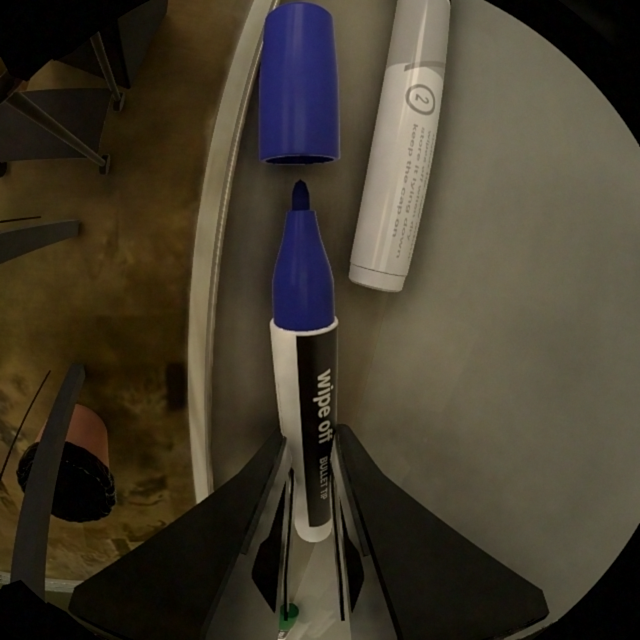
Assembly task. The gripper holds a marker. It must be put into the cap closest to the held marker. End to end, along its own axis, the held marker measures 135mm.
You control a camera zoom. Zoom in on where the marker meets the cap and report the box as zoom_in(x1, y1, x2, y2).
zoom_in(210, 130, 380, 300)
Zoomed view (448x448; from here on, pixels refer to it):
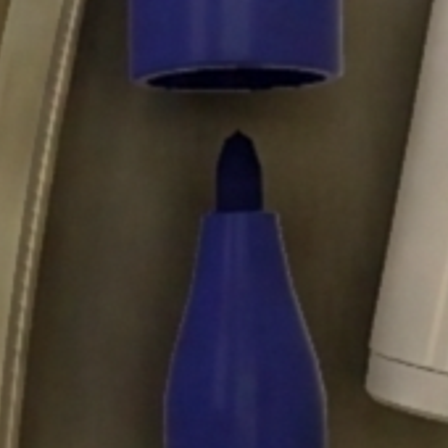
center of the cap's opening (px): [236, 79]
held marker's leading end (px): [237, 129]
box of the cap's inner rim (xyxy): [146, 67, 325, 89]
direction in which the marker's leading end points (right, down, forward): [-0.01, -0.93, -0.37]
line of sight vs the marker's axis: 85 degrees
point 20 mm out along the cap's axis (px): [240, 305]
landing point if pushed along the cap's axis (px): [237, 81]
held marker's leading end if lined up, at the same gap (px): [236, 128]
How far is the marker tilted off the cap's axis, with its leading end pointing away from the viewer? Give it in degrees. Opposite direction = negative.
2
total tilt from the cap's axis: 2 degrees
